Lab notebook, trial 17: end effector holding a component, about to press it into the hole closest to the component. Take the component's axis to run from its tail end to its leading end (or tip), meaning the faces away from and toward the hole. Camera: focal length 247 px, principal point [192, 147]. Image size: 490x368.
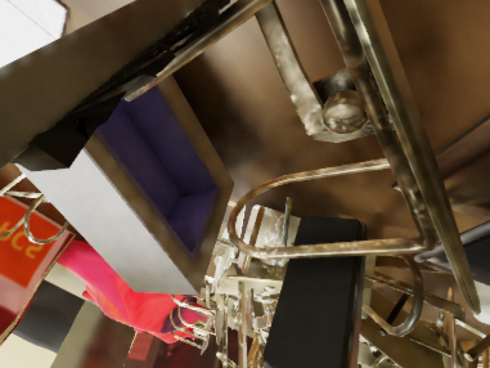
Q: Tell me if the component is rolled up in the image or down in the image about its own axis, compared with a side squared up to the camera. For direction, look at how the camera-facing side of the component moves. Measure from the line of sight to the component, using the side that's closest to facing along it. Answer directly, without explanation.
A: Down
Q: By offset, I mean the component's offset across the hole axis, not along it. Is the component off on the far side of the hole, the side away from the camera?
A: No
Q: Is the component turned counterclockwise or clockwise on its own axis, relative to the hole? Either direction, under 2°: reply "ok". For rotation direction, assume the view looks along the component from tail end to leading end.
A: ok
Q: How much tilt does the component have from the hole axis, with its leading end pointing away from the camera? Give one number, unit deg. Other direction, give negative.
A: +11.7
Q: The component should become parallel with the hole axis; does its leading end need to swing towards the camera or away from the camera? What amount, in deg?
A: Towards, 11.7°
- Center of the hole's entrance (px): [170, 162]
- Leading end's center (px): [190, 156]
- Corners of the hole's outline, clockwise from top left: [90, 118], [150, 78], [217, 188], [191, 254]
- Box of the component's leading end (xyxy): [127, 78, 238, 227]
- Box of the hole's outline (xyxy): [90, 78, 217, 254]
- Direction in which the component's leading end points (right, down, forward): [-0.68, 0.24, 0.69]
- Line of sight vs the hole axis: 52.1°
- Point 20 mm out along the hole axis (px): [201, 152]
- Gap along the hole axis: 19.9 mm
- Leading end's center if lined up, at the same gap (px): [201, 152]
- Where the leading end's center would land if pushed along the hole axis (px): [157, 167]
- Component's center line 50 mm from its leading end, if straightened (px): [309, 119]
